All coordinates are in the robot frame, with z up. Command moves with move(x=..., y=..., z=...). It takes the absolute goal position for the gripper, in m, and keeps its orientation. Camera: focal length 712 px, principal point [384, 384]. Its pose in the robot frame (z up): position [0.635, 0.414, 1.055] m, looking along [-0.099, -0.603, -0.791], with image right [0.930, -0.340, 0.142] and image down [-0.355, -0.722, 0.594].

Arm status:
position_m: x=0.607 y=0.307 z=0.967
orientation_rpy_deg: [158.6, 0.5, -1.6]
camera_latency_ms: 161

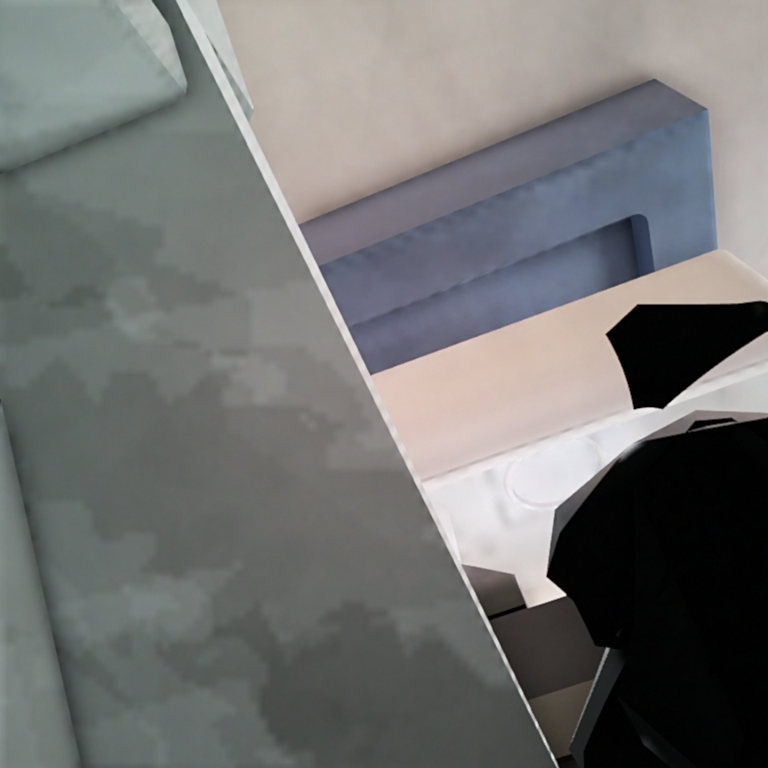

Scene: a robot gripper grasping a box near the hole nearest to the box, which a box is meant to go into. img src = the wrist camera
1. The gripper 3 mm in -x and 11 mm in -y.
move(x=0.604, y=0.296, z=0.967)
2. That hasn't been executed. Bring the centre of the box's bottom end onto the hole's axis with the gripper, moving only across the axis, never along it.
move(x=0.603, y=0.300, z=0.967)
